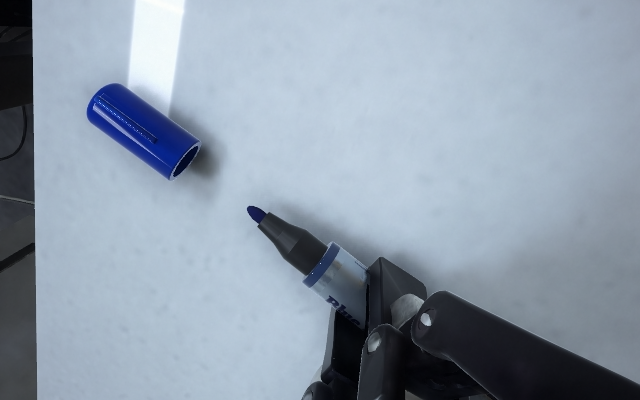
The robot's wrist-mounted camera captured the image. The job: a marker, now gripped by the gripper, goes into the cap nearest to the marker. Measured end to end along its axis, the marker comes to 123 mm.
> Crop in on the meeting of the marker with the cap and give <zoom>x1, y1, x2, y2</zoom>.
<zoom>150, 80, 330, 260</zoom>
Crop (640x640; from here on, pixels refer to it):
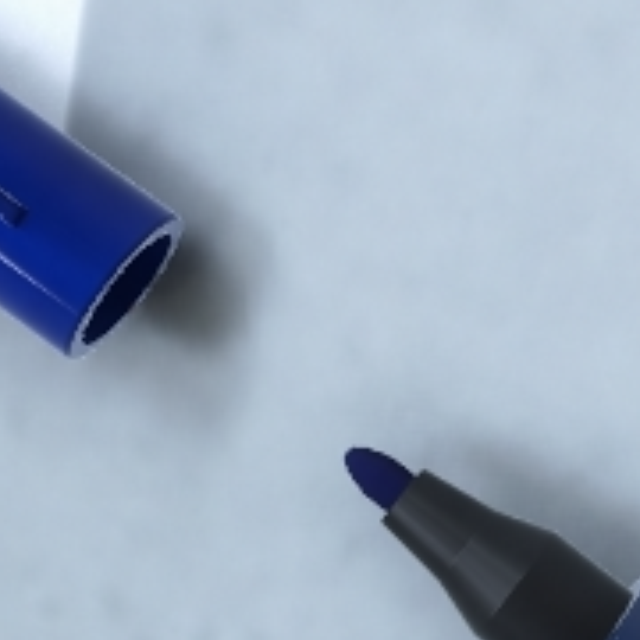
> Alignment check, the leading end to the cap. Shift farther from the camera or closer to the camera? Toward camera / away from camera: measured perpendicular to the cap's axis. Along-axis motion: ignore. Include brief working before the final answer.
Leading end at (346, 450), cap at (127, 289)
Gap along the axis ≈ 26.8 mm
Pushed straight in, it lands at (119, 285)
Its miss has a component of 8.0 px closer to the camera
Scale that way ≈ 2.26 px/mm
Offset = 8.0 / 2.26 = 3.5 mm
Answer: farther
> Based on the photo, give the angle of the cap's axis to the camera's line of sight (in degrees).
78
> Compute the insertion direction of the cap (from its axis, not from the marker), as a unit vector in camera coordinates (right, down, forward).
[-0.80, -0.60, -0.10]
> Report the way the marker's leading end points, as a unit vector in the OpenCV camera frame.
[-0.78, -0.62, -0.03]
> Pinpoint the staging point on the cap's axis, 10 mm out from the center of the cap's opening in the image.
(210, 350)
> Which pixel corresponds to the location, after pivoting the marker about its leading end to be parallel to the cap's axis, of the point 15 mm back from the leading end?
(469, 540)
